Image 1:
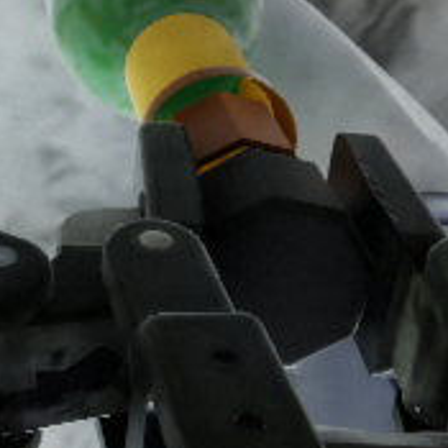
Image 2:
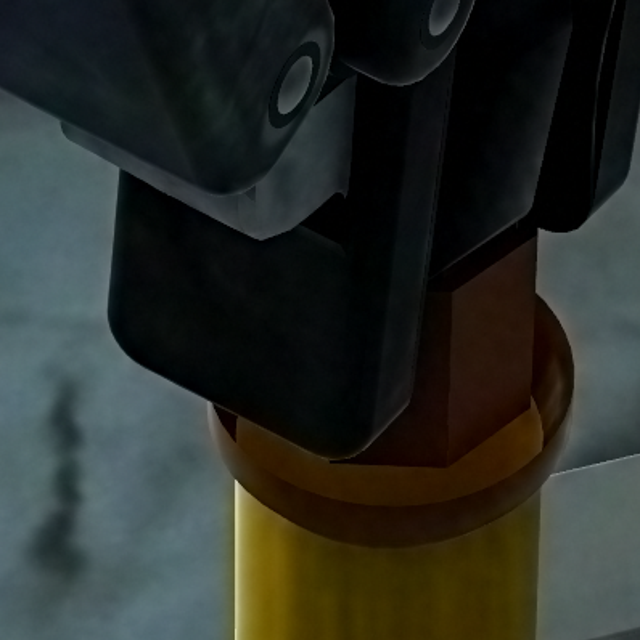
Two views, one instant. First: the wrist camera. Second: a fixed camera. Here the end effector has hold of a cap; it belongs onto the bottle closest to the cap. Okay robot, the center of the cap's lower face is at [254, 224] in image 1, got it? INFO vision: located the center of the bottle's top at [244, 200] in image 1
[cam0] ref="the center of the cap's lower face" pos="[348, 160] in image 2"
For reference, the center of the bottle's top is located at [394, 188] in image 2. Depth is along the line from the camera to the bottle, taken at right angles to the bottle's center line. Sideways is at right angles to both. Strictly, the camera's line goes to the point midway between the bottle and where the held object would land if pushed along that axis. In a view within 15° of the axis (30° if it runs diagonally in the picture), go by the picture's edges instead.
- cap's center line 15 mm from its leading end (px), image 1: [272, 268]
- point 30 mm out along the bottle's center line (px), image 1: [296, 312]
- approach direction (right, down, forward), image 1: [-0.08, -0.47, 0.88]
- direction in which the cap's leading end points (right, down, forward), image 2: [-0.11, 0.74, 0.67]
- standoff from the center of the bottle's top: 2.4 mm
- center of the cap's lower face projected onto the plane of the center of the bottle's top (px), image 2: [348, 184]
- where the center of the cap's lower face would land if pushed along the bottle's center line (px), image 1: [250, 217]
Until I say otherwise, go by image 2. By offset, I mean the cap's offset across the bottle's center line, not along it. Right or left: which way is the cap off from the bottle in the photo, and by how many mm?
Left, 3.3 mm
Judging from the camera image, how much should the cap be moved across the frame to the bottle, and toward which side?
3.3 mm toward the right
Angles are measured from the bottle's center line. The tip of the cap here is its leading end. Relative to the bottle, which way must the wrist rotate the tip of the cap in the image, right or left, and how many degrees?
Right, 7 degrees
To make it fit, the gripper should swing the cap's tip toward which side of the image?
Right
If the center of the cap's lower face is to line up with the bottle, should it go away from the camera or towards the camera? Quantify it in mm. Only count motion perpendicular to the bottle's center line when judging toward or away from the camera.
0.3 mm towards
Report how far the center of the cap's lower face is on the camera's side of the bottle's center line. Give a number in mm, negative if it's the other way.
-0.3
